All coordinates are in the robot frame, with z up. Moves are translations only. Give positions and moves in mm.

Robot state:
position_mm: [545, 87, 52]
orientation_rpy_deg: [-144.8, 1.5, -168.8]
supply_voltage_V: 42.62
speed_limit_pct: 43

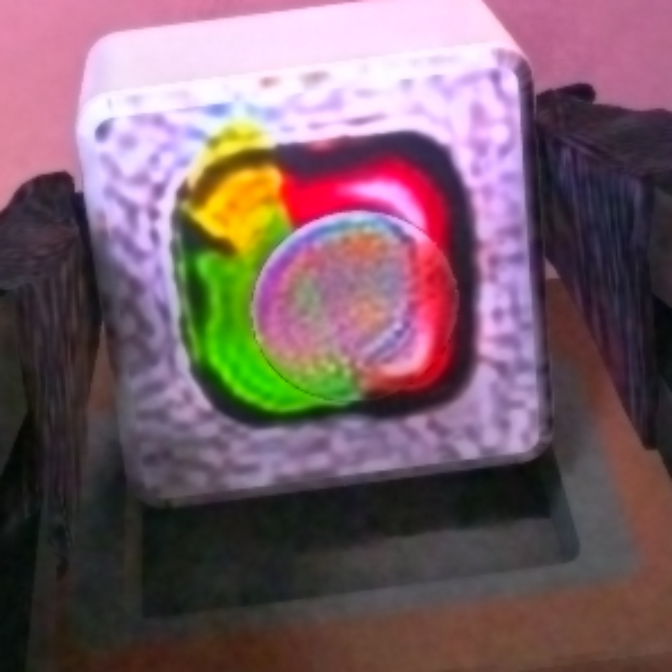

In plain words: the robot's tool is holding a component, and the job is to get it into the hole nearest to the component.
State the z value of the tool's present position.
52 mm
